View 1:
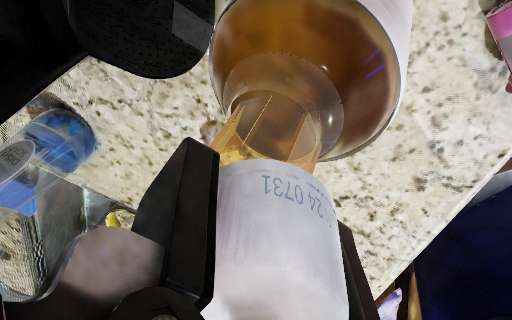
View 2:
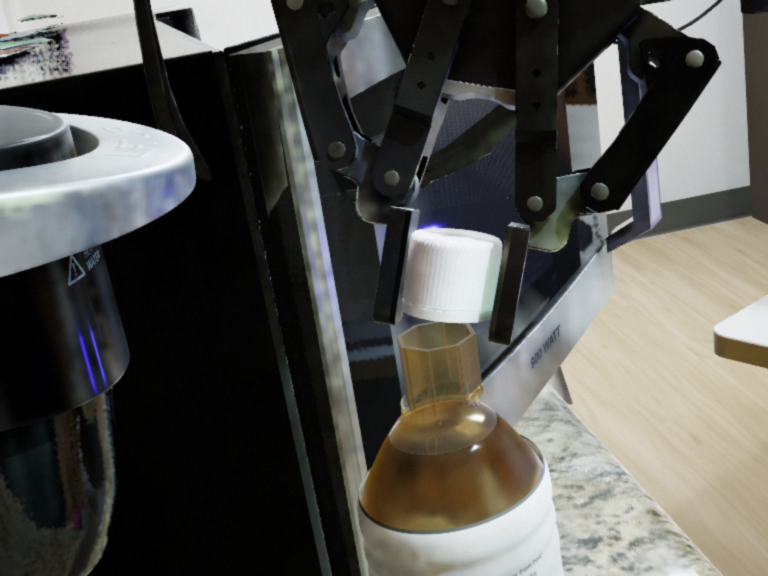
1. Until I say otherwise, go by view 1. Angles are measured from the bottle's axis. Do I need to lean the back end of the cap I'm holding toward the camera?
No.
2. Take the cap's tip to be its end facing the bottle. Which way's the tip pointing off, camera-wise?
Away from the camera.
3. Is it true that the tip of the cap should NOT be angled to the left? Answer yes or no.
yes
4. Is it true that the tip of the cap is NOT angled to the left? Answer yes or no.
no
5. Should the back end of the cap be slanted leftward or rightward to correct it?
It should be slanted leftward.
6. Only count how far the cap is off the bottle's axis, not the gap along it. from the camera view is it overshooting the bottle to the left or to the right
to the right
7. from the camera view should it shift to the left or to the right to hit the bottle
to the left
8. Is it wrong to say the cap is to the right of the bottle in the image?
No
